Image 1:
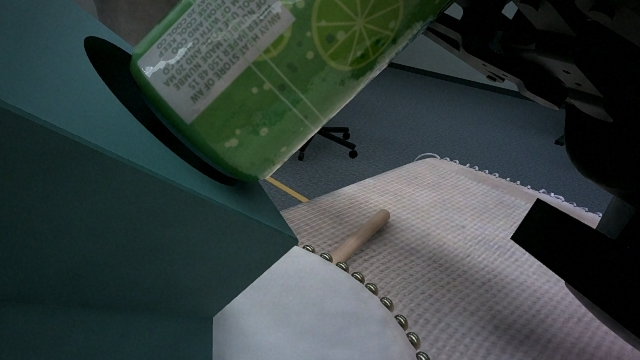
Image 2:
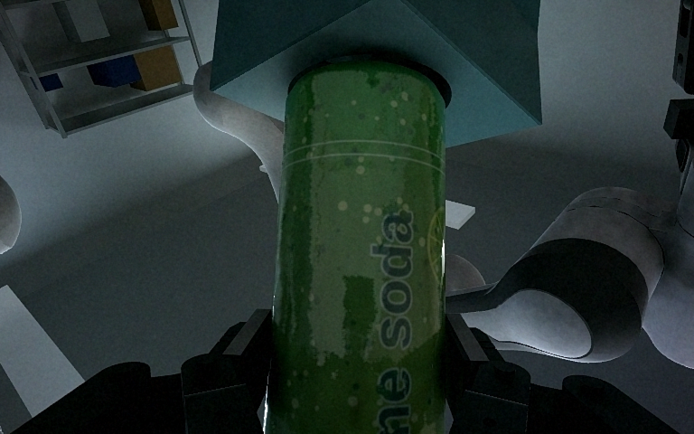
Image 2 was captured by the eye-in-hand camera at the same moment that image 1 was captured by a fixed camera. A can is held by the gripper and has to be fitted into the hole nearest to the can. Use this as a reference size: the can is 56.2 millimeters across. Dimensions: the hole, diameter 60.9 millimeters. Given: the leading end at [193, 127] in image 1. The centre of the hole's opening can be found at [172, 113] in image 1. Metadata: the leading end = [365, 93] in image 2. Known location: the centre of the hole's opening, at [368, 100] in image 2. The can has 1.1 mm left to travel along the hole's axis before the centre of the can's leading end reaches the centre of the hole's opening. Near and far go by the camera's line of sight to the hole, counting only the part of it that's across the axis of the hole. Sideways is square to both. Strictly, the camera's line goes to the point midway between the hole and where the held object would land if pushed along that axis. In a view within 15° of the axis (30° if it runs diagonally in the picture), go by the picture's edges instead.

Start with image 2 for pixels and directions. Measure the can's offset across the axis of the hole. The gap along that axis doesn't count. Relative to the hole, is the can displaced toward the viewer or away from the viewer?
Toward the viewer

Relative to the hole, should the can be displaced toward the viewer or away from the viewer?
Away from the viewer

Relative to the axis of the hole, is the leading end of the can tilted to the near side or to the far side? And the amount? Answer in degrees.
Near side, 1.2°

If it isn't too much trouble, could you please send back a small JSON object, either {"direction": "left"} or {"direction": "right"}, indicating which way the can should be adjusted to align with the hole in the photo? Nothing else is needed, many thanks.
{"direction": "right"}

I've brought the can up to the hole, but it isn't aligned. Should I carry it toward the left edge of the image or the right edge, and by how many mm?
The right edge, 1 mm

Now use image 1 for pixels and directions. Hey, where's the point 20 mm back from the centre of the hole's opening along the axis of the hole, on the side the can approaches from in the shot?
[218, 69]

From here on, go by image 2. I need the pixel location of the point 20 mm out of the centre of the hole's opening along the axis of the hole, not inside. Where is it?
[367, 150]

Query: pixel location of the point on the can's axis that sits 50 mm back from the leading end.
[360, 230]

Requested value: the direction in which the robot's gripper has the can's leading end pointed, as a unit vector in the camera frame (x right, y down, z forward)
[0.04, -0.98, 0.18]

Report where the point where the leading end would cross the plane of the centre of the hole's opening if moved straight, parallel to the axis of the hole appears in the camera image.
[365, 90]

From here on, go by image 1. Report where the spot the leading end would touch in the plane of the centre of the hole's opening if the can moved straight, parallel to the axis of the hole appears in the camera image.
[190, 130]
